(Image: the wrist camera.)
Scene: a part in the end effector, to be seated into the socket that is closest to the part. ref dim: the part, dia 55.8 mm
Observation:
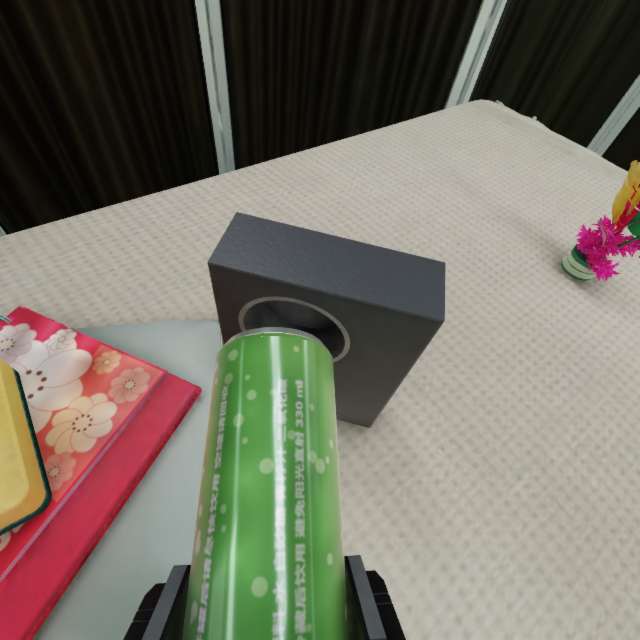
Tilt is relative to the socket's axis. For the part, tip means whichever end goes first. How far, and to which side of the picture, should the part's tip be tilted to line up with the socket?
15.7° to the right
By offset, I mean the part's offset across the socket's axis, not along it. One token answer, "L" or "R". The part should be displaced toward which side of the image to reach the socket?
R
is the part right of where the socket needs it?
no
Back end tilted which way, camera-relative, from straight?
Away from the camera.
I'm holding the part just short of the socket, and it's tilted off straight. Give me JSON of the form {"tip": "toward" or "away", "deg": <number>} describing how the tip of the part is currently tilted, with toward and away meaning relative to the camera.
{"tip": "toward", "deg": 3.3}
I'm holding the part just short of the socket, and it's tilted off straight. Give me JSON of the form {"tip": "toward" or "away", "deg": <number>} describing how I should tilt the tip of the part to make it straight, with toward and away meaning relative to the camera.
{"tip": "away", "deg": 3.3}
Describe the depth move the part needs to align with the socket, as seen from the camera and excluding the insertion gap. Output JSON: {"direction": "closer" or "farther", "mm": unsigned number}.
{"direction": "farther", "mm": 17.5}
